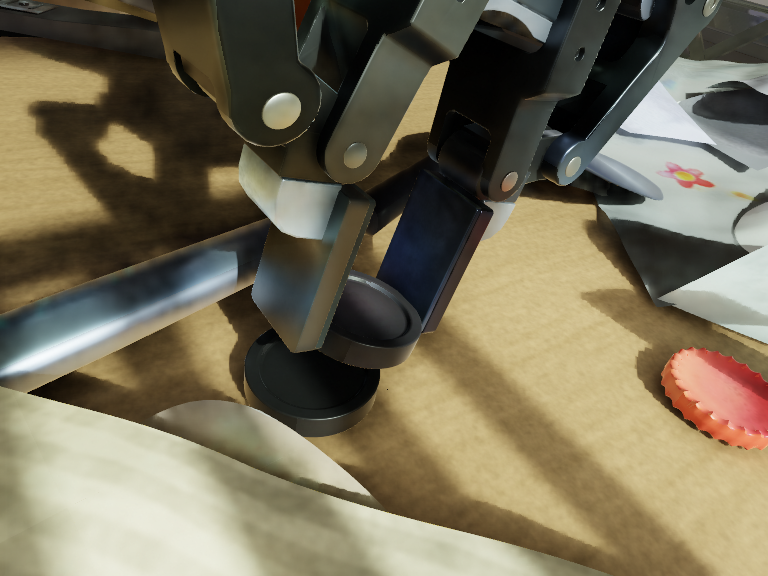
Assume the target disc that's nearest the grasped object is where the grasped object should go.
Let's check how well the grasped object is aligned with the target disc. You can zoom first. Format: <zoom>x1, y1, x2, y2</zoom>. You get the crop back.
<zoom>220, 200, 540, 520</zoom>
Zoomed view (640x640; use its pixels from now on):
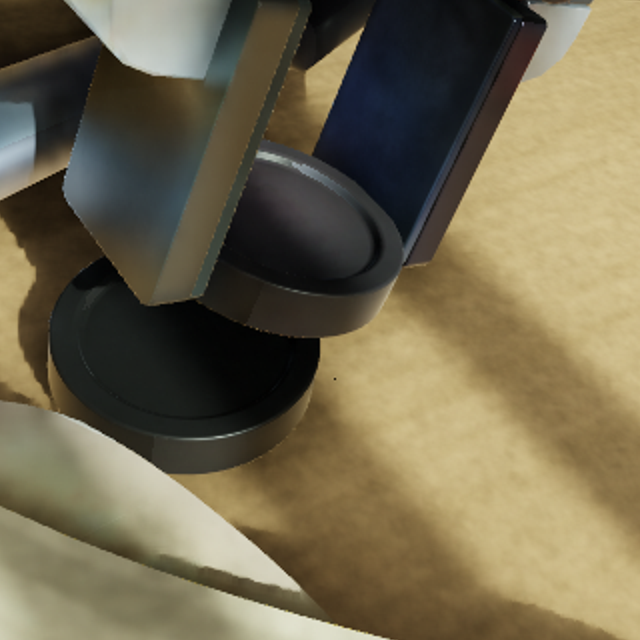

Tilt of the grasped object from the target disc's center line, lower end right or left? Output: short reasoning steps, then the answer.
Lower end at (263, 250)
10 mm back along its center line: (292, 184)
If it were straight, that would be at (275, 187)
The difference has a component of 16.7 px right
At about 8.51 px/mm, that's 16.7 / 8.51 = 2.0 mm
Its upper end leans asin(2.0 / 10) = 12° that way, so its lower end points left
Answer: Left

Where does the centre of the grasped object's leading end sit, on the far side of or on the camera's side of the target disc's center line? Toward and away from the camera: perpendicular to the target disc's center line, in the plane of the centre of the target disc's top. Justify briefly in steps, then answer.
Lower end at (263, 250), target disc at (188, 328)
Gap along the axis ≈ 5.8 mm
Pushed straight on, it lands at (257, 283)
Its miss has a component of 54.9 px away from the camera
Scale that way ≈ 5.86 px/mm
Offset = 54.9 / 5.86 = 9.4 mm
Answer: Far side

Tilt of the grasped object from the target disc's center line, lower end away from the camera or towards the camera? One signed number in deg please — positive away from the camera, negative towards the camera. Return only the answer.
-8
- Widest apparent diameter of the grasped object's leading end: 262 px
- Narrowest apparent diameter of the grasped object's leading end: 141 px
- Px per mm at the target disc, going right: 8.5
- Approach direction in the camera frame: [-0.17, 0.78, 0.61]
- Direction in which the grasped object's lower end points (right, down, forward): [-0.37, 0.81, 0.46]
